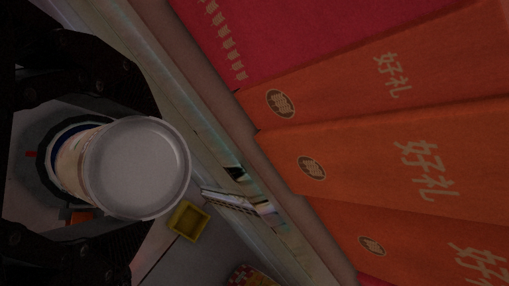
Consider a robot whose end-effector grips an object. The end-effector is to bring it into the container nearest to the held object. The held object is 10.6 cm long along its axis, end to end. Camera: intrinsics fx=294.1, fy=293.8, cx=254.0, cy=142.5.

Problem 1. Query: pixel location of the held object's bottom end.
(97, 164)
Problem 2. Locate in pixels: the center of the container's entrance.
(91, 159)
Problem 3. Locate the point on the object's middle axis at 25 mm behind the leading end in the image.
(105, 165)
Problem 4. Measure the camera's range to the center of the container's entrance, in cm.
29.0 cm
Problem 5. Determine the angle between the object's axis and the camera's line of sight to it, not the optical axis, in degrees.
13°
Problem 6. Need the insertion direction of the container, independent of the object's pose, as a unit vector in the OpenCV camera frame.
[-0.55, 0.04, 0.84]
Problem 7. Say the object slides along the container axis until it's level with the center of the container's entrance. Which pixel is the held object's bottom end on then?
(96, 164)
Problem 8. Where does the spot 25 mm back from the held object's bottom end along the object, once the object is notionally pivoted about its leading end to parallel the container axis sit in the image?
(100, 165)
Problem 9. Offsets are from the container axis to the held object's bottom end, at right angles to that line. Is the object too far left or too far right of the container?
right
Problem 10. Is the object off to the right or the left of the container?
It's off to the right.
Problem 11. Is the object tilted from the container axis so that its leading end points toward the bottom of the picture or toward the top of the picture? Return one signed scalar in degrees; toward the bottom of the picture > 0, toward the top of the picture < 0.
0
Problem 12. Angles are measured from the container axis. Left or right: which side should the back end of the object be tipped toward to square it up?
Left
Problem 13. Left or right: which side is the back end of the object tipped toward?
Right
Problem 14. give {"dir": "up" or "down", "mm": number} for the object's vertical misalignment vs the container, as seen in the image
{"dir": "down", "mm": 4}
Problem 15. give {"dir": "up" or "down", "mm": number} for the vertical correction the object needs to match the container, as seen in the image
{"dir": "up", "mm": 4}
